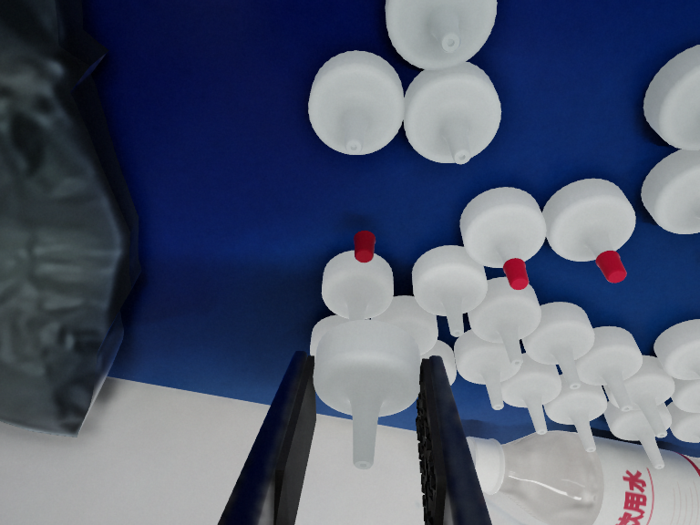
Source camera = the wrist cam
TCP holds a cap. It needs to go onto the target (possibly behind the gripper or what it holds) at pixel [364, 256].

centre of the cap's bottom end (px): (368, 354)
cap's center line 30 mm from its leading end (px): (364, 439)
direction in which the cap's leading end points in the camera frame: [0.06, -0.65, 0.76]
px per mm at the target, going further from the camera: 2.2
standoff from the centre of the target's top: 33.0 mm
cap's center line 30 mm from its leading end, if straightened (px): (367, 440)
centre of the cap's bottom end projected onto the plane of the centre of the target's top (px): (369, 283)
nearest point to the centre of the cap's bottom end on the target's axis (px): (362, 326)

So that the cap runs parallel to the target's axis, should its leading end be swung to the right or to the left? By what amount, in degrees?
left, 1°

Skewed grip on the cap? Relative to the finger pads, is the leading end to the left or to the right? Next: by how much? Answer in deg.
0°

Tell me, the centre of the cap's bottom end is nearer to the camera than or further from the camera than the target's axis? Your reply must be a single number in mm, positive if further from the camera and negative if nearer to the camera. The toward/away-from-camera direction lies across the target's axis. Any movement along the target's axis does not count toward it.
13.1
